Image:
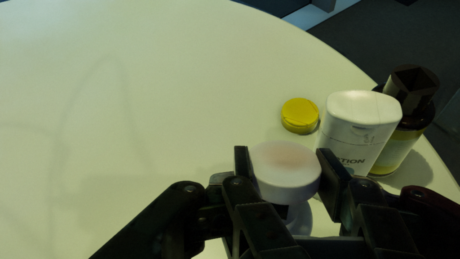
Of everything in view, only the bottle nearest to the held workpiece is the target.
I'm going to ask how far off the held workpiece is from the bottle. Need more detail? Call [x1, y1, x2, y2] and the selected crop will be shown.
[200, 109, 350, 259]
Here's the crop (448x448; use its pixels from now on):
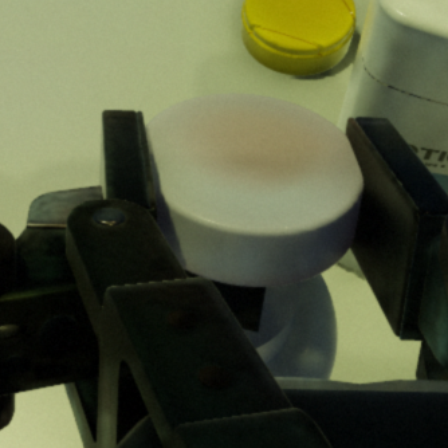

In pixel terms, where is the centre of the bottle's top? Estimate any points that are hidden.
(215, 271)

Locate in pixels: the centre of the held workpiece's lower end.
(242, 208)

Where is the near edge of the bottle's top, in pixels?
(204, 354)

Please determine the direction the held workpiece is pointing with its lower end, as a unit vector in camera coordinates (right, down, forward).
[-0.01, 0.85, 0.53]

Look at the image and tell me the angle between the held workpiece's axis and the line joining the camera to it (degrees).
49.9 deg

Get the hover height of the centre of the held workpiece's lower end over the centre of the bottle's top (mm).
28 mm

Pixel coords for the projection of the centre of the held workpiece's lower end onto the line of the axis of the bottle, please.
(222, 206)

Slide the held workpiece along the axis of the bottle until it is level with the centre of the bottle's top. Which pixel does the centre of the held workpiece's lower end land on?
(232, 273)

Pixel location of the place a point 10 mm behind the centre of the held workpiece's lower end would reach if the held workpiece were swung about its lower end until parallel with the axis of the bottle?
(246, 180)

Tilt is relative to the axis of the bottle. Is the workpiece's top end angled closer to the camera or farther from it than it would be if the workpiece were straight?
It's angled farther from the camera.

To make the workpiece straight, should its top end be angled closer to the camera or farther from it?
It should be angled closer to the camera.
